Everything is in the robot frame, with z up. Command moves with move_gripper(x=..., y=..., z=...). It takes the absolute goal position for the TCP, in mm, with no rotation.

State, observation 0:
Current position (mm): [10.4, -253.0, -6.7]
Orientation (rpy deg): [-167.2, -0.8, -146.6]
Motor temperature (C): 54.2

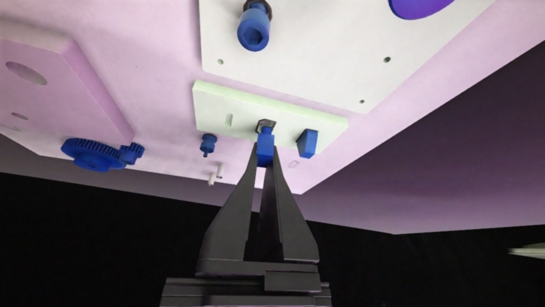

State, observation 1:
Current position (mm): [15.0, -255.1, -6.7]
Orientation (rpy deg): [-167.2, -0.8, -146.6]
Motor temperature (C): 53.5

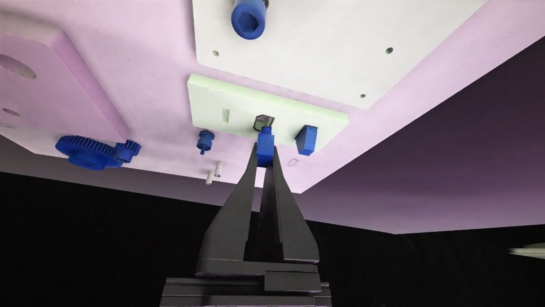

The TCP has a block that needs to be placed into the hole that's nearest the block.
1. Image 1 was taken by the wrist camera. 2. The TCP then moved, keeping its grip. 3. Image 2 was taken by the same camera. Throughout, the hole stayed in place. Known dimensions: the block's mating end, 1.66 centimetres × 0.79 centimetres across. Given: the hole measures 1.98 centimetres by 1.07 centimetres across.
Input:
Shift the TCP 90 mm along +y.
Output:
move_gripper(x=15.0, y=-165.1, z=-6.7)
